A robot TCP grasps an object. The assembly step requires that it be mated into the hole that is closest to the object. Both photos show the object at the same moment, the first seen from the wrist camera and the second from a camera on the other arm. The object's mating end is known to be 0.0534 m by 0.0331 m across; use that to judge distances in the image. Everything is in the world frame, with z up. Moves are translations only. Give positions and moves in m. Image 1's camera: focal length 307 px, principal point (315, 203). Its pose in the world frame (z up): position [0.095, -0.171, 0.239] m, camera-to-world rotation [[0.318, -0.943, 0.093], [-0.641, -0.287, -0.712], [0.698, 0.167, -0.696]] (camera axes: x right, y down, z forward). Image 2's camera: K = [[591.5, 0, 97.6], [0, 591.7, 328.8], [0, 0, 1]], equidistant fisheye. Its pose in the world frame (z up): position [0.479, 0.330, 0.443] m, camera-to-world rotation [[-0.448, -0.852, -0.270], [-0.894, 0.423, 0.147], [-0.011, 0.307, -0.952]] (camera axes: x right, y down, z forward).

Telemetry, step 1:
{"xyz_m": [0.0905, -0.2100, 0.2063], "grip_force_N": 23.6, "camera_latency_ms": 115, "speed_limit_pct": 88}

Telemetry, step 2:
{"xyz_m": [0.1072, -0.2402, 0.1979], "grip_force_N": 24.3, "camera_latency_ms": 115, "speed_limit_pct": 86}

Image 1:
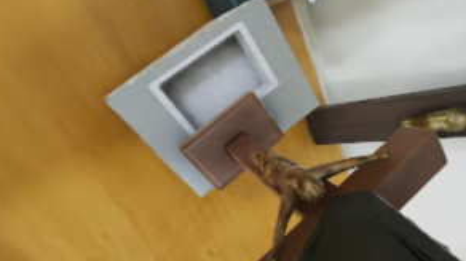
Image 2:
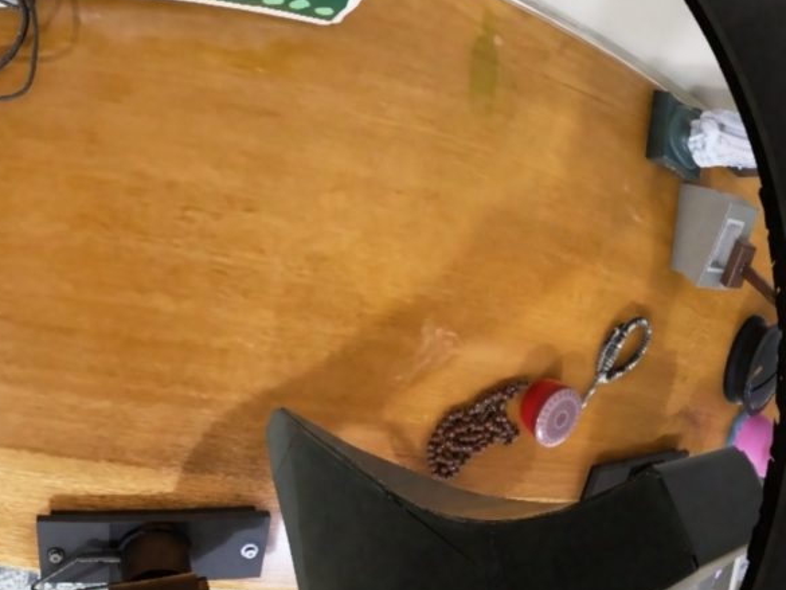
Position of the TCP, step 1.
[0.0905, -0.2100, 0.2063]
